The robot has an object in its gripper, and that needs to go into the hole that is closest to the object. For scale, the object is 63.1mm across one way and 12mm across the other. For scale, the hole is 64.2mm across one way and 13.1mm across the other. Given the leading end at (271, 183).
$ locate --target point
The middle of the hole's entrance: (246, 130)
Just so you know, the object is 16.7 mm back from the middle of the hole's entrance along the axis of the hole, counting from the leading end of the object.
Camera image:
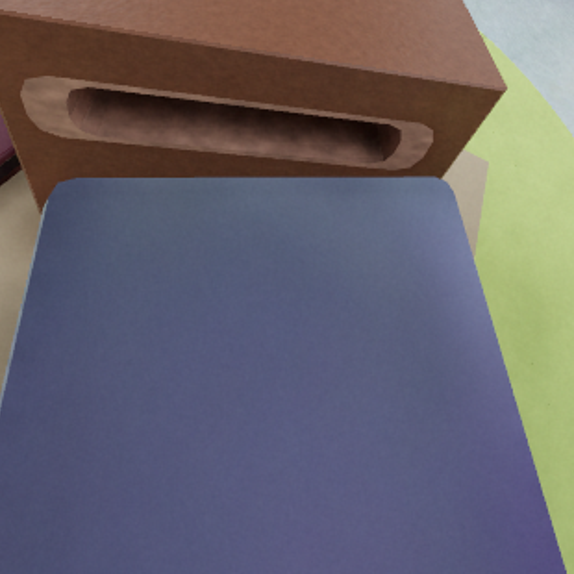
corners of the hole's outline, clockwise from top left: (61, 83), (408, 126), (387, 165), (73, 133)
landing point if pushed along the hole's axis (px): (272, 110)

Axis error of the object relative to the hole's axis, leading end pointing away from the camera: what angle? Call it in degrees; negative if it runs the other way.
-10

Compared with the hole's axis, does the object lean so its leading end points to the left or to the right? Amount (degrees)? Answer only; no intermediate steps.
left, 5°

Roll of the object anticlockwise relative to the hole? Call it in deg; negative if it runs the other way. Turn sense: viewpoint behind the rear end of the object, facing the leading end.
0

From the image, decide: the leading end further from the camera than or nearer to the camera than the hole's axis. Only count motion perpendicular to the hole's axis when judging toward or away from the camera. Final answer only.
nearer

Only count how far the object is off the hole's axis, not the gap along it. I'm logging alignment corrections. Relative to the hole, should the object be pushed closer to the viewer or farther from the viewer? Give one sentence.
It should be pushed farther from the viewer.
